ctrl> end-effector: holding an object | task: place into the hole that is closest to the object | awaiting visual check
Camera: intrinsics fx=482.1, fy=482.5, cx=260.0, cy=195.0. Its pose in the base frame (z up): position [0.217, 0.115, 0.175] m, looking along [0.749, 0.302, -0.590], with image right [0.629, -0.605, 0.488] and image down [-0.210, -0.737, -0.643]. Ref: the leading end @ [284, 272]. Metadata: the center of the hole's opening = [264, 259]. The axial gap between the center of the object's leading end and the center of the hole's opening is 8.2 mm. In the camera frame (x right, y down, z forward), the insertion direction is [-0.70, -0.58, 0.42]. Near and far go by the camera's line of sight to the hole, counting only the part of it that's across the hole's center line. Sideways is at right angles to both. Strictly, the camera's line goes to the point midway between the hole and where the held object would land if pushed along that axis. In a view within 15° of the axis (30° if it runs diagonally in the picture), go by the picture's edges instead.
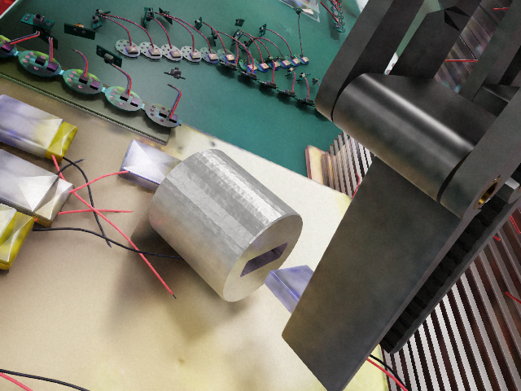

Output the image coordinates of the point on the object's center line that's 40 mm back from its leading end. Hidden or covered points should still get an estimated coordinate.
[378, 371]
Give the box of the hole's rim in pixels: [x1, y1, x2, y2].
[238, 241, 288, 278]
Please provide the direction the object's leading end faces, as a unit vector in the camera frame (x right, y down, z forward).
[-0.61, -0.60, 0.51]
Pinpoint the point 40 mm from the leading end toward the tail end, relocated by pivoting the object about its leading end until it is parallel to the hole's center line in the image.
[386, 364]
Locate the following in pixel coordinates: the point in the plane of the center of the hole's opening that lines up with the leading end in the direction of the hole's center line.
[266, 255]
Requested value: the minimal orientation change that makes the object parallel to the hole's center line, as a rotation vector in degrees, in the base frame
[0, 2, 7]
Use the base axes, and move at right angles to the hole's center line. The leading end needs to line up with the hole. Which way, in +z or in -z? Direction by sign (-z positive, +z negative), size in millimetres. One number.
+1.5
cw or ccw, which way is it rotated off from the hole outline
cw
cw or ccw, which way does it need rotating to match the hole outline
ccw
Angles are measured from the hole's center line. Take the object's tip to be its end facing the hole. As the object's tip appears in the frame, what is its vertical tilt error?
Tip tilted up
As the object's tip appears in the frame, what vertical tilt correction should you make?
Tip tilted down
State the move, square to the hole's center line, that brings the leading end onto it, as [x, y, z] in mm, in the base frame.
[-0.1, -0.3, -1.5]
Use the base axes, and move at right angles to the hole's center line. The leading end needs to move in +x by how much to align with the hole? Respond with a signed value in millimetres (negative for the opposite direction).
-0.1
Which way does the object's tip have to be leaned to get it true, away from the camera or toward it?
Toward
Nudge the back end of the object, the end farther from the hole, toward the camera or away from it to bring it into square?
Away from it
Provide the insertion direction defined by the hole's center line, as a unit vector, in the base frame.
[0.00, 0.98, -0.21]
